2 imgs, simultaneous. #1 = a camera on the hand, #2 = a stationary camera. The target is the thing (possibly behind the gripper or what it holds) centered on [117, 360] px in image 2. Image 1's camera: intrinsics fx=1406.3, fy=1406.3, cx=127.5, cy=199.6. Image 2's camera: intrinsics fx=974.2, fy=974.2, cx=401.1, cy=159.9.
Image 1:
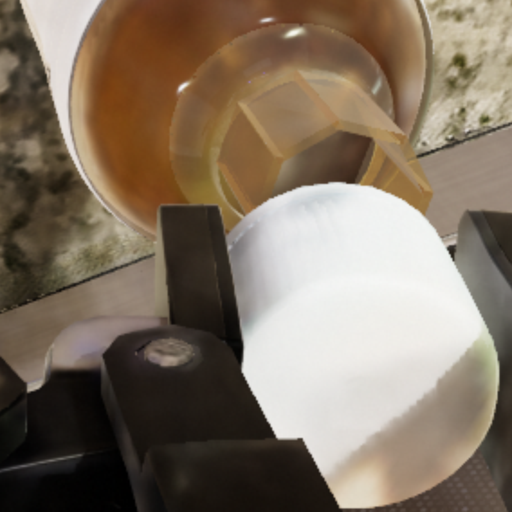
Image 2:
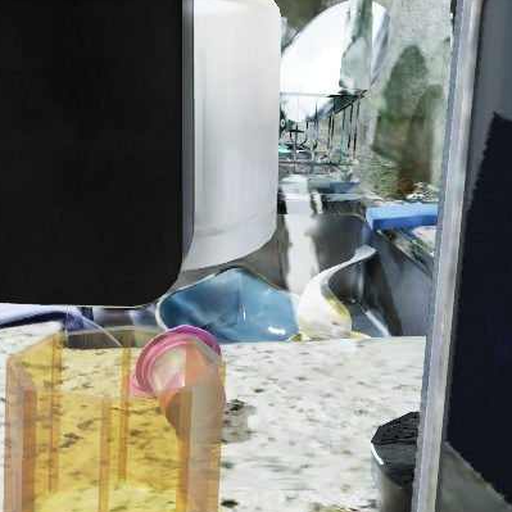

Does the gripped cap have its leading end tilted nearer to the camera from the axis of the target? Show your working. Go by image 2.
Leading end at [134, 214]
10 mm back along its center line: [138, 126]
If it were straight, that would be at [138, 123]
The difference has a component of 2.0 px nearer to the camera
At about 1.26 px/mm, that's 2.0 / 1.26 = 1.6 mm
Its back end leans asin(1.6 / 10) = 9° that way, so its leading end points further from the camera
=> no
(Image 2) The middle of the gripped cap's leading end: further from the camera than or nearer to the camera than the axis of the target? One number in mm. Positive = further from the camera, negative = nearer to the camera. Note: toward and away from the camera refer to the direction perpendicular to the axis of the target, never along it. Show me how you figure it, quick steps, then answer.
Image 2: leading end at [134, 214], target at [117, 360]
Image 1: leading end at [329, 295], target at [343, 206]
Let g be the gap along the axis, d the offset away from image 2's camera, and s the offset to the right in image 2
s ≈ 1.3 mm
In image 2 it looks 15.6 mm out along the axis: 0.93 g + 0.36 d = 15.6
In image 1 it looks -7.8 mm across the axis (right is positive): 0.9 d - 0.44 s = -7.8
Solving: g = 19.9 mm, d = -8.0 mm
=> -8.0
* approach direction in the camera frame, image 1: [-0.16, -0.39, 0.91]
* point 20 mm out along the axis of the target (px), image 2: [123, 196]
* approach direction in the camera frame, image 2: [-0.08, 0.98, 0.15]
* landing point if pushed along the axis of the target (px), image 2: [127, 386]
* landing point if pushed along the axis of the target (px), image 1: [286, 228]
